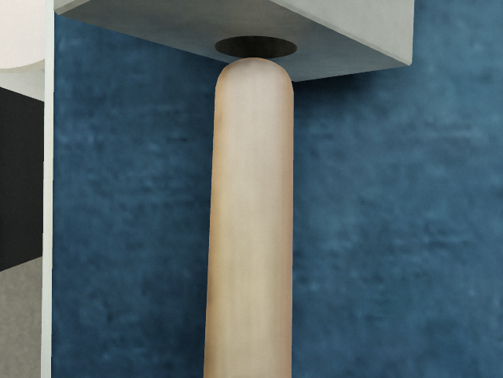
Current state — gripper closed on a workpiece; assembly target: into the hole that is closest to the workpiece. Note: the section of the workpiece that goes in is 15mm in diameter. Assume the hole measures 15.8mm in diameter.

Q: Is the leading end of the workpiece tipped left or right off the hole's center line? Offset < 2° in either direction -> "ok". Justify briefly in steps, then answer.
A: Leading end at [254, 67]
30 mm back along its center line: [248, 224]
If it were straight, that would be at [250, 224]
The difference has a component of 2.0 px left
At about 5.37 px/mm, that's 2.0 / 5.37 = 0.4 mm
Its back end leans asin(0.4 / 30) = 1° that way, so its leading end points right
Answer: ok
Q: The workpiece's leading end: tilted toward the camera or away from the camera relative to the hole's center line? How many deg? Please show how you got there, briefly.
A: If it were straight, the workpiece would be seen about 77° from end-on
It's seen about 65° from end-on
Its back end leans 77 - 65 = 12° toward the camera, so its leading end points away from the camera
Answer: Away, 12°
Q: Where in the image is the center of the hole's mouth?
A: [255, 48]
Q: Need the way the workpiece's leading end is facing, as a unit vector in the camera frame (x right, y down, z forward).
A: [0.04, -0.99, 0.17]
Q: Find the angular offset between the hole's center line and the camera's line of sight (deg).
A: 75°
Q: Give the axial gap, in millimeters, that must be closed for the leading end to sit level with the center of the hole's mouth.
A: 3.5 mm
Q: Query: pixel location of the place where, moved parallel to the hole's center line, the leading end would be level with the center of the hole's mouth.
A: [255, 48]
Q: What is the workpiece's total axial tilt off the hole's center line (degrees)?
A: 11°
